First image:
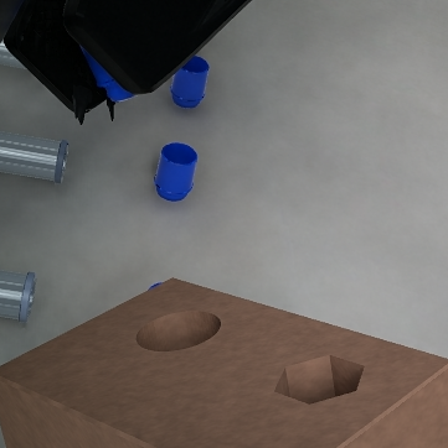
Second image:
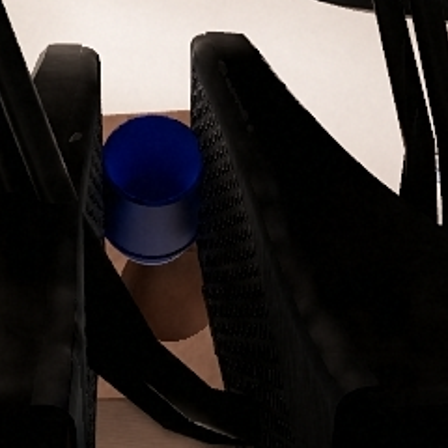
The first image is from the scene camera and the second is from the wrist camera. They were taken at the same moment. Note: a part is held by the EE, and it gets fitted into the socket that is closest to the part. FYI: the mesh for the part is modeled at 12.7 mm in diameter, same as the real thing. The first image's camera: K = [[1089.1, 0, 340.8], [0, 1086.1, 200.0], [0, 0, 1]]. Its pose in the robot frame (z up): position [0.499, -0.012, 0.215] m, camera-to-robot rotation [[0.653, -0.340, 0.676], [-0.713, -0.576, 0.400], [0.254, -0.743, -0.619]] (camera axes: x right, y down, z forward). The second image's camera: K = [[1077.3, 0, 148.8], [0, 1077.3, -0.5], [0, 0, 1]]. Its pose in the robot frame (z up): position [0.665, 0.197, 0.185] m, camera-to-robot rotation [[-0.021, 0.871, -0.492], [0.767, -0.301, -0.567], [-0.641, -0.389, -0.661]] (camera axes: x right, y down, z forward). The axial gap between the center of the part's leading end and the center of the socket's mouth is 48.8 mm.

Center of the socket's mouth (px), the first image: (178, 330)
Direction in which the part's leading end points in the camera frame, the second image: [-0.01, 0.63, 0.78]
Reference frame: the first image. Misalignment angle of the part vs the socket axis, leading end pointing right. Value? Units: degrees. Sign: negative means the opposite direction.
+15
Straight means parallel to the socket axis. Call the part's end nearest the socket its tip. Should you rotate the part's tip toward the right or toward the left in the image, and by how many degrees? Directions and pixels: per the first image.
Toward the left, 15°
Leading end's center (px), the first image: (136, 91)
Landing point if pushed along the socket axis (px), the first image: (179, 312)
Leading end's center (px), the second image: (151, 227)
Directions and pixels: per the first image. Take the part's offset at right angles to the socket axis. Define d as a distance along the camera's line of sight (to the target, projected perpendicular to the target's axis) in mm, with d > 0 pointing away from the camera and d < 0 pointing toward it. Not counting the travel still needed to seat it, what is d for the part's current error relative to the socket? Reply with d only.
8.4
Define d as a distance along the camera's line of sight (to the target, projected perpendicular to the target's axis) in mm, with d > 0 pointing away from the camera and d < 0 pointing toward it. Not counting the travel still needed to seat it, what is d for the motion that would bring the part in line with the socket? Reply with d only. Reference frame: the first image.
-8.4
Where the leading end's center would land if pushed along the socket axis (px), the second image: (209, 321)
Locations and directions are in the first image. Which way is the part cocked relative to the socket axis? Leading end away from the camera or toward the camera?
Toward
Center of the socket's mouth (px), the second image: (171, 286)
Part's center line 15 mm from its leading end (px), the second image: (153, 164)
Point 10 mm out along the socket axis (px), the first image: (170, 286)
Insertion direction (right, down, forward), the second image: [0.19, 0.49, 0.85]
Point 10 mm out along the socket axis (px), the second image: (159, 269)
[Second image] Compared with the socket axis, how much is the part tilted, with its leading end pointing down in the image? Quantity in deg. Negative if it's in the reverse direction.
+9
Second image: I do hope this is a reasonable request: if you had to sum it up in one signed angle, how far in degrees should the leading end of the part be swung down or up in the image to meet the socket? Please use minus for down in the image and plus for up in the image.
+9°
